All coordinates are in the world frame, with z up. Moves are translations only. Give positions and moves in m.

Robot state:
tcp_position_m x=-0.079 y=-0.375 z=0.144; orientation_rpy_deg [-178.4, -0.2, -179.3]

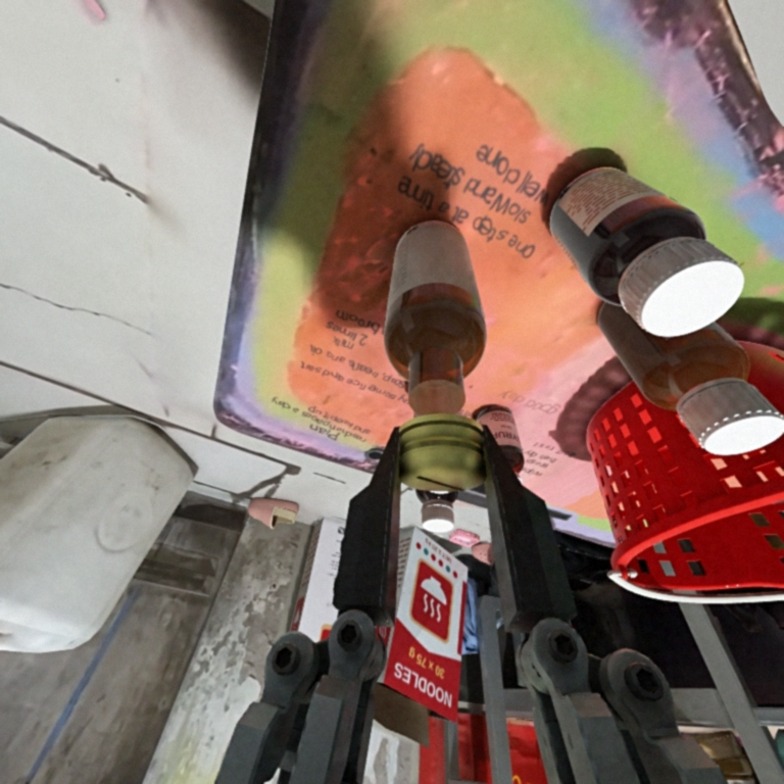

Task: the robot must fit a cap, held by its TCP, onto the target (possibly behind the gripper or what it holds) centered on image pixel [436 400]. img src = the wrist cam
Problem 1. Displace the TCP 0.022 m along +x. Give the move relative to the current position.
x=0.022 y=0.000 z=0.000
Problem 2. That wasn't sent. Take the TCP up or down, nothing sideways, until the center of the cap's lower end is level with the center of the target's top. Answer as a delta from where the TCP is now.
x=0.000 y=0.000 z=-0.014
